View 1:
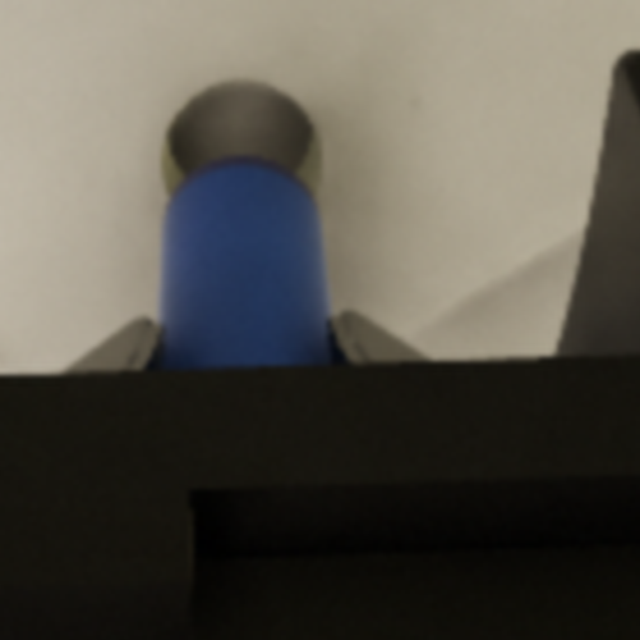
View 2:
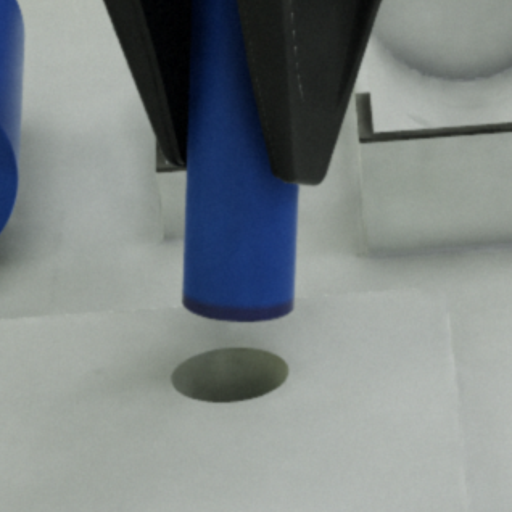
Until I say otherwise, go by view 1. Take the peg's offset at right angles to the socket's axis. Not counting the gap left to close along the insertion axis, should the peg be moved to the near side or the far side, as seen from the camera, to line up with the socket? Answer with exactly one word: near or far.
near

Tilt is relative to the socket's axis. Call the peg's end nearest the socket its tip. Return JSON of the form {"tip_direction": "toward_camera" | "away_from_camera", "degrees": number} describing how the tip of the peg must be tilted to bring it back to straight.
{"tip_direction": "away_from_camera", "degrees": 13}

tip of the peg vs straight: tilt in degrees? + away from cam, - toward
-13°
